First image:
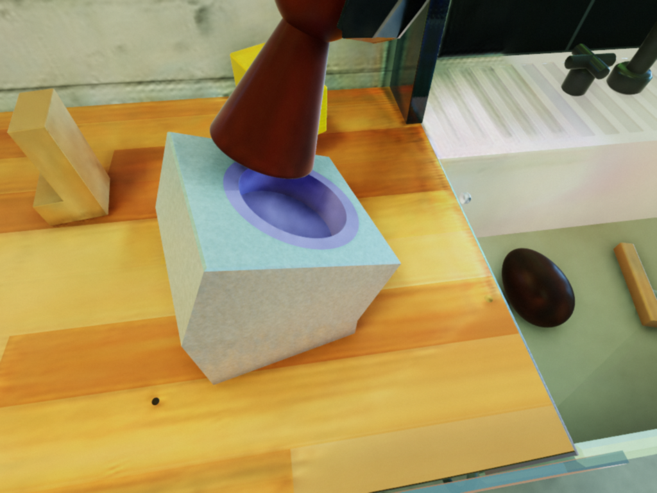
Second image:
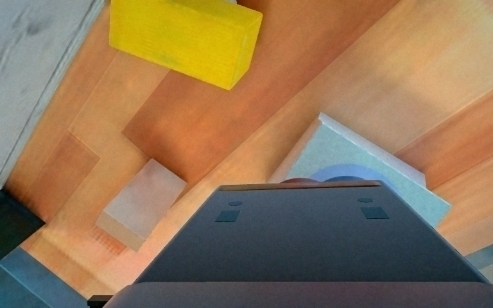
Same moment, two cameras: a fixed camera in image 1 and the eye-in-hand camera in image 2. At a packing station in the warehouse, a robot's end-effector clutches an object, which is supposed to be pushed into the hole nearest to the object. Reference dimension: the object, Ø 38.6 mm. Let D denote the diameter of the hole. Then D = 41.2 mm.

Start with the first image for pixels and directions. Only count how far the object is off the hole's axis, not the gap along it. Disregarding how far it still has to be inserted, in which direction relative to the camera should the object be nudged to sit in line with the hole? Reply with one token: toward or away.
toward

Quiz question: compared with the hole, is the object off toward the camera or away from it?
Away from it

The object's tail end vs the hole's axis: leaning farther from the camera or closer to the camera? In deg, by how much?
2° farther

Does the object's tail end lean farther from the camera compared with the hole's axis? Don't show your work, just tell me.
Yes
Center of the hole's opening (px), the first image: (295, 198)
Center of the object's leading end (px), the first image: (263, 148)
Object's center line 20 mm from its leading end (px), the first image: (282, 96)
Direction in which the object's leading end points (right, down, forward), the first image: [-0.41, 0.72, 0.56]
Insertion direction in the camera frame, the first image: [-0.40, 0.70, 0.60]
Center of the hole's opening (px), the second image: (346, 221)
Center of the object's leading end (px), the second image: (301, 222)
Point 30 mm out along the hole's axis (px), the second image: (356, 245)
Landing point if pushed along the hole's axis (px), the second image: (300, 217)
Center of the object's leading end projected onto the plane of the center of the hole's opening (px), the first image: (257, 166)
